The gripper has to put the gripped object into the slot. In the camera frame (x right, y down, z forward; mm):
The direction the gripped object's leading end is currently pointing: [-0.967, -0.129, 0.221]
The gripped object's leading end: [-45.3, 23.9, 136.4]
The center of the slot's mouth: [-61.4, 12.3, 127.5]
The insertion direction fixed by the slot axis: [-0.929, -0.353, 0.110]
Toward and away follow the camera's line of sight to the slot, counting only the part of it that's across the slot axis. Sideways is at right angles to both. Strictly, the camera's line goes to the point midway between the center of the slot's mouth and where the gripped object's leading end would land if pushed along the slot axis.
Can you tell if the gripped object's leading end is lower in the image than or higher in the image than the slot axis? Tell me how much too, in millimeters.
Lower, 2 mm
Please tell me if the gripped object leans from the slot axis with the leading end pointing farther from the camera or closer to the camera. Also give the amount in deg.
Farther, 10 degrees
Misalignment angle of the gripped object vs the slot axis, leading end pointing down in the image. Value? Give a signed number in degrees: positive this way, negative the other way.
11
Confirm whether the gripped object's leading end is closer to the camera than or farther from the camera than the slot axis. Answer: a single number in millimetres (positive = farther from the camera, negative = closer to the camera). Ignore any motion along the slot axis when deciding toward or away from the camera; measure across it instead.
12
